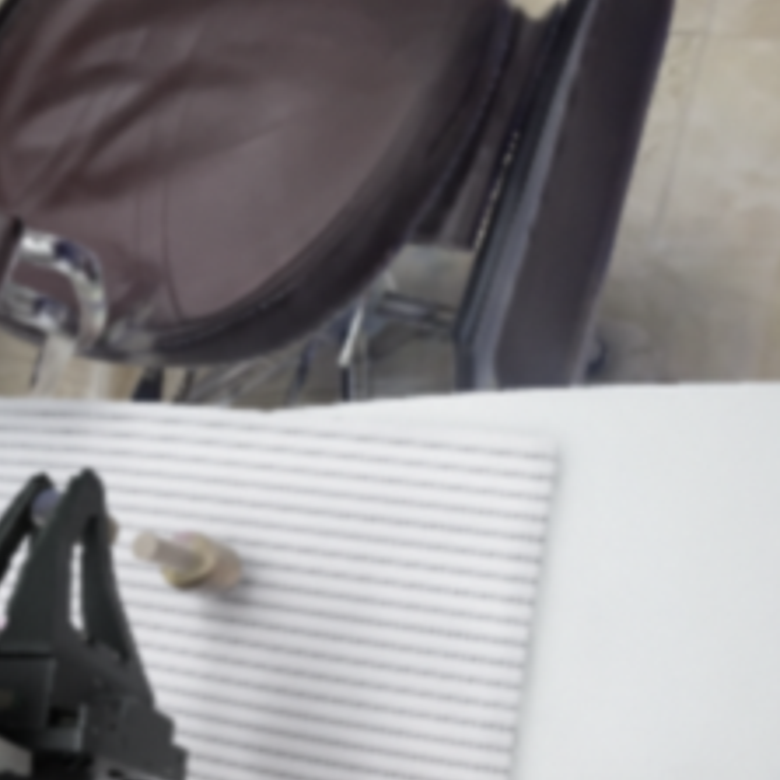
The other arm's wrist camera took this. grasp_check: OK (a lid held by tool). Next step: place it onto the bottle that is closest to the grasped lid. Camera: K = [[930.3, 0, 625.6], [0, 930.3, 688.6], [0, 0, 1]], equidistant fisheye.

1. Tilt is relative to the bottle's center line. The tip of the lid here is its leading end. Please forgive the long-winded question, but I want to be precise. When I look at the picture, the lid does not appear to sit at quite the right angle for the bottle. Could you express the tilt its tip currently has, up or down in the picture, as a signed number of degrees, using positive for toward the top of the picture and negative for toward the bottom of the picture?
-4°
